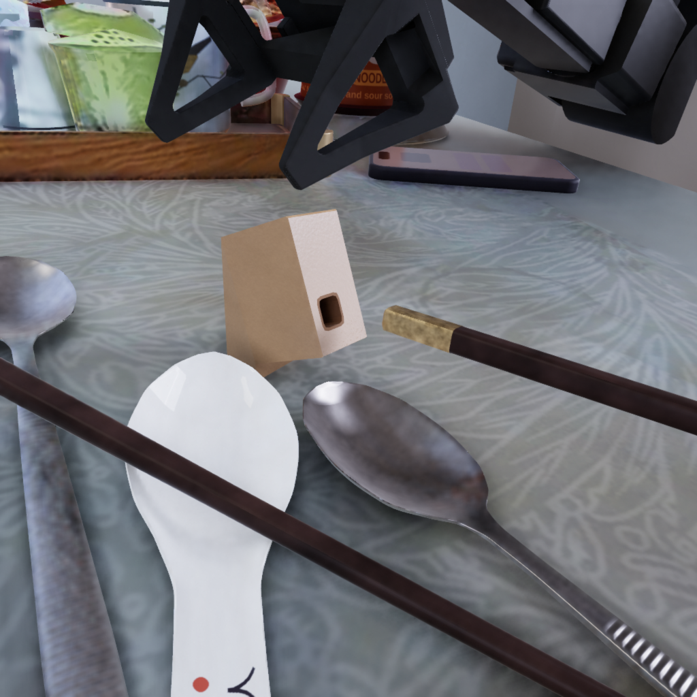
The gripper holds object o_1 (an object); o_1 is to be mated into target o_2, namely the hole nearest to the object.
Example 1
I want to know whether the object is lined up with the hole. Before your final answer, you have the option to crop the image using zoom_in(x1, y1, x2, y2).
zoom_in(270, 220, 490, 440)
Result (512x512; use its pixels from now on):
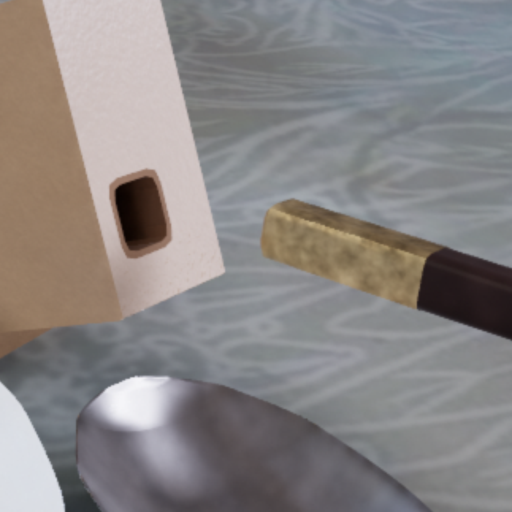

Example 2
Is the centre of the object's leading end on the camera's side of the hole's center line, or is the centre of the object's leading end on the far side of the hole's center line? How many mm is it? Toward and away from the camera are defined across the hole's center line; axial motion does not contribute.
far side, 7.6 mm

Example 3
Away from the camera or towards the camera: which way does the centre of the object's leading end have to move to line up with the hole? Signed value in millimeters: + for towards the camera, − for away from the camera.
7.6

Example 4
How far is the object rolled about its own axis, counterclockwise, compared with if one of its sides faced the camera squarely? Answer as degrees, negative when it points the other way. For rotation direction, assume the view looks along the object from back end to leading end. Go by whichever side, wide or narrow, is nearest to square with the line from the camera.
19.9

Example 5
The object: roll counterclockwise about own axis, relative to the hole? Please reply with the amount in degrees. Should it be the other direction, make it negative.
-2.9

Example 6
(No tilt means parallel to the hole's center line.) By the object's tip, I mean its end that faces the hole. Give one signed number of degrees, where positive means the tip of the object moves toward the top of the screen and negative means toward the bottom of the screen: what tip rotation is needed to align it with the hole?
-23.1

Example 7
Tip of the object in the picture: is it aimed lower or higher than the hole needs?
higher

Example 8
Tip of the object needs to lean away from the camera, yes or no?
Yes

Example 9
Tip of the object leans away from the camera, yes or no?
No
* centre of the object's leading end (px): (273, 225)
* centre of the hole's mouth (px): (141, 213)
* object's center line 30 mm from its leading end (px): (497, 299)
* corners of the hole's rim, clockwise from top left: (111, 187), (154, 173), (169, 238), (128, 254)
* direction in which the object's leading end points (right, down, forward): [-0.80, -0.30, 0.51]

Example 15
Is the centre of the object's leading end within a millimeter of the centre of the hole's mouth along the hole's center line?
no
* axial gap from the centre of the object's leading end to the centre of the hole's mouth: 14.3 mm
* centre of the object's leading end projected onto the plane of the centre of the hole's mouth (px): (183, 238)
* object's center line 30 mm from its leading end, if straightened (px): (495, 193)
